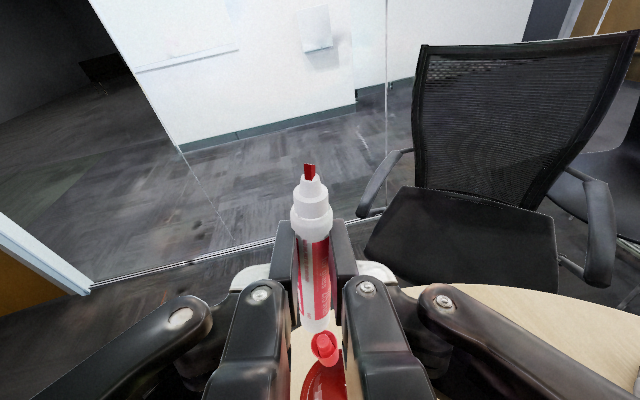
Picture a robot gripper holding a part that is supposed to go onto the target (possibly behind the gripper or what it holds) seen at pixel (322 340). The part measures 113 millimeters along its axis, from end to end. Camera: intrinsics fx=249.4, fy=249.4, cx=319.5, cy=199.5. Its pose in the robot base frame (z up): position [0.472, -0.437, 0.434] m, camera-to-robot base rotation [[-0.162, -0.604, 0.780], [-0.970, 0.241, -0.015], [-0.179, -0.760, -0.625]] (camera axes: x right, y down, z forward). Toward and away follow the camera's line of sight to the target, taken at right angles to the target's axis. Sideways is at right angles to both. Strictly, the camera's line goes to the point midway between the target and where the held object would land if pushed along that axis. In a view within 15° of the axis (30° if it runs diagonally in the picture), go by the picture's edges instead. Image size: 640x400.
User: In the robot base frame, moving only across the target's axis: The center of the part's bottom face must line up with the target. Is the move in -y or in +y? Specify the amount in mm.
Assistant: +y, 0.3 mm
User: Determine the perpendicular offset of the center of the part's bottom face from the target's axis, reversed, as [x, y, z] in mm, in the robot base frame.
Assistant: [-3.0, 0.3, 0.0]
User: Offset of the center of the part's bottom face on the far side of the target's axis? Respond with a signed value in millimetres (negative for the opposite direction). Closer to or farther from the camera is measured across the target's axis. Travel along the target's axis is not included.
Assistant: 2.8
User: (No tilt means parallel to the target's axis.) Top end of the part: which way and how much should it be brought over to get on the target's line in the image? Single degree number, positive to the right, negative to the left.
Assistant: -9°
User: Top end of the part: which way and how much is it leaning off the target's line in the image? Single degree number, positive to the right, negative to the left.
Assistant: 9°
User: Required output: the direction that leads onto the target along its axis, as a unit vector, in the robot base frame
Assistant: [0.00, 0.00, -1.00]
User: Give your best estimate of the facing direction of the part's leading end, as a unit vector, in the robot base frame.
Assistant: [0.03, 0.17, -0.98]
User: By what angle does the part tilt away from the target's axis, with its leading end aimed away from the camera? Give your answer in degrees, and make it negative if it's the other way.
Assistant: 4
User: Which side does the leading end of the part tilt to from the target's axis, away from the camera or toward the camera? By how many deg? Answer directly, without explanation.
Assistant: Away, 4 degrees
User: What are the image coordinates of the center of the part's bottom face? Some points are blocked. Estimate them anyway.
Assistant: (315, 318)
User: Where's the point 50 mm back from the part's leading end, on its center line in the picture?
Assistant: (313, 271)
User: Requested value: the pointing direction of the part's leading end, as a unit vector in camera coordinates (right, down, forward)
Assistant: [0.01, 0.77, 0.64]
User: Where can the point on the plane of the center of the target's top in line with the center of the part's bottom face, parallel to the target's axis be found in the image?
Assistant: (322, 336)
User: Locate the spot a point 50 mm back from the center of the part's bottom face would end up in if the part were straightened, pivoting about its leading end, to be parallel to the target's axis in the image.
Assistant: (296, 272)
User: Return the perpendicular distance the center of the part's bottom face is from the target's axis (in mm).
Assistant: 3.0 mm
